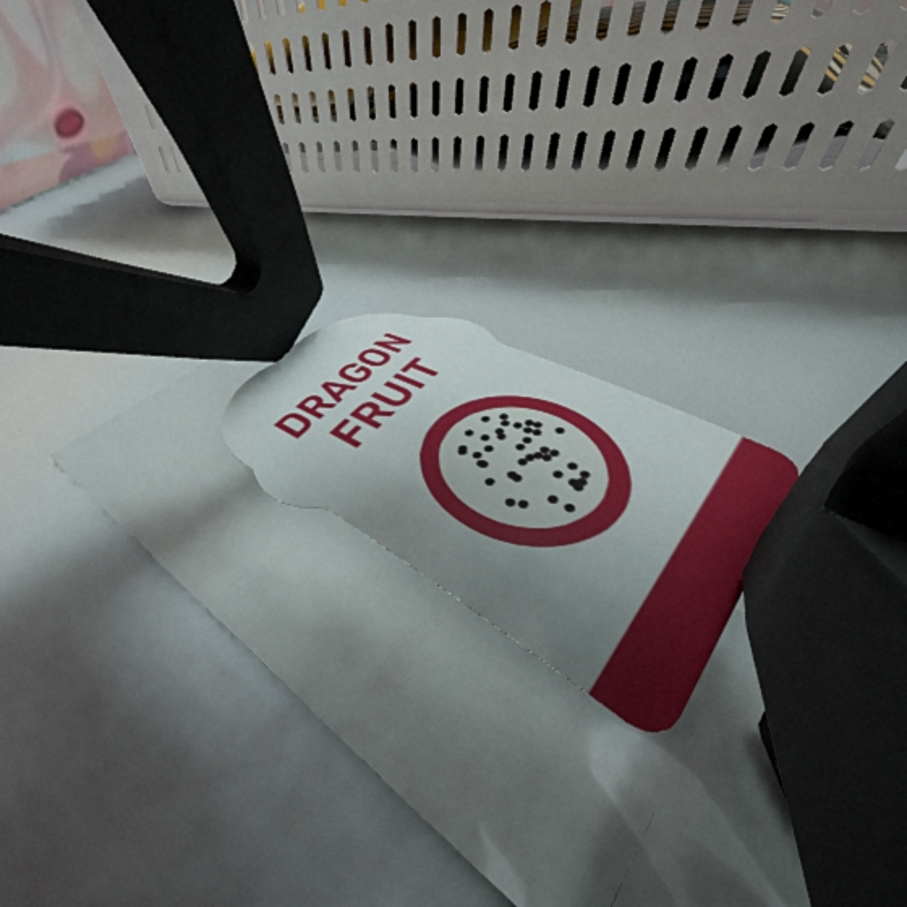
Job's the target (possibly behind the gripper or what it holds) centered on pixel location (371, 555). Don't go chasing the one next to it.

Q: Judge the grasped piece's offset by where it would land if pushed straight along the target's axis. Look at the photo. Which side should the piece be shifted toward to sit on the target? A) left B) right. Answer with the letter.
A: A
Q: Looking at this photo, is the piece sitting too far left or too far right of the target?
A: It's sitting too far right.
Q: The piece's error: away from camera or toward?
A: Away from the camera.
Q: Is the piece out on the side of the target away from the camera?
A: Yes
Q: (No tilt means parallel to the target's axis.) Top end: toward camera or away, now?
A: toward
